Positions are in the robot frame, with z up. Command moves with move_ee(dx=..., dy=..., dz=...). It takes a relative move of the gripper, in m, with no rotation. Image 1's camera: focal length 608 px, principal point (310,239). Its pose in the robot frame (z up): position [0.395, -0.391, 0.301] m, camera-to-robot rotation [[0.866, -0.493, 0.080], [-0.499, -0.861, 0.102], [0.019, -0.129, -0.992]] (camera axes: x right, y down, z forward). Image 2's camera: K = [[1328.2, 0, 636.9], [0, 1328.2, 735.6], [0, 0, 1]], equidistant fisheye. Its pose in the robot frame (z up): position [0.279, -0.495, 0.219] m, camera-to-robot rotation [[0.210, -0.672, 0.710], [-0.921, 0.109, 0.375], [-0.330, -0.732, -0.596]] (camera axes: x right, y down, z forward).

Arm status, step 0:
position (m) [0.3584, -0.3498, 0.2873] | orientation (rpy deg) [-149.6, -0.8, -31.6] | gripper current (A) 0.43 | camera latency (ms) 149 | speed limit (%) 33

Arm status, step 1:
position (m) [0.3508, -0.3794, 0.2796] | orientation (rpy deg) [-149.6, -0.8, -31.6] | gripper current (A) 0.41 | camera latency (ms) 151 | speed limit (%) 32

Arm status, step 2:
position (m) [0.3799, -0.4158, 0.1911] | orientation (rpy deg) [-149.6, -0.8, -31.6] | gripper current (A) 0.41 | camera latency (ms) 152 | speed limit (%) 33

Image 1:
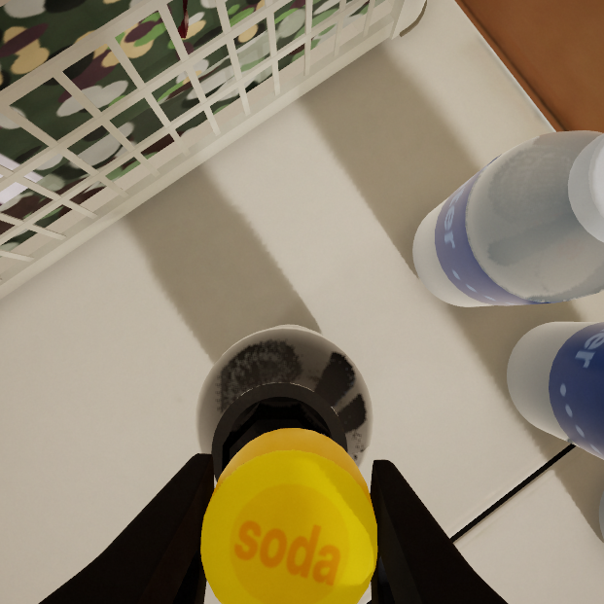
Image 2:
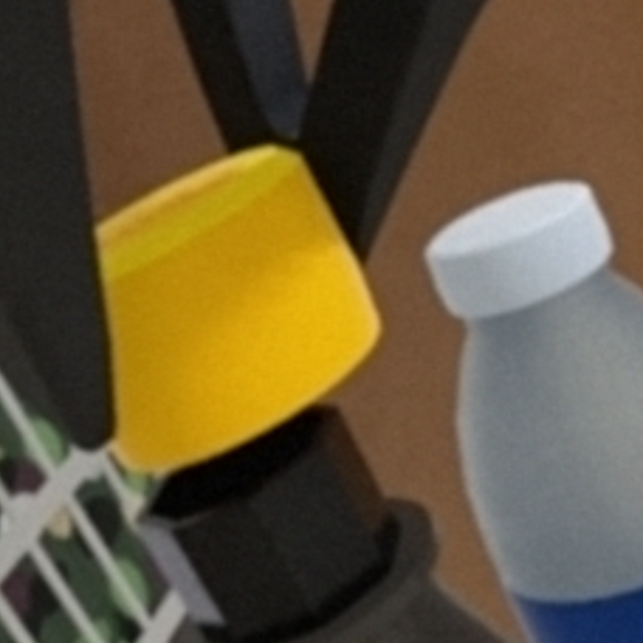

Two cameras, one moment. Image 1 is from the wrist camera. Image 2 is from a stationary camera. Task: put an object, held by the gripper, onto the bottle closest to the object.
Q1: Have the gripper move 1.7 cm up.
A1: move_ee(dx=0.0000, dy=0.0000, dz=0.0170)

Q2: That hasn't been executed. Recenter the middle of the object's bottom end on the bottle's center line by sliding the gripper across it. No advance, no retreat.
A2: move_ee(dx=-0.0003, dy=0.0056, dz=0.0000)

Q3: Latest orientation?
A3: [-149.6, -0.8, -31.6]
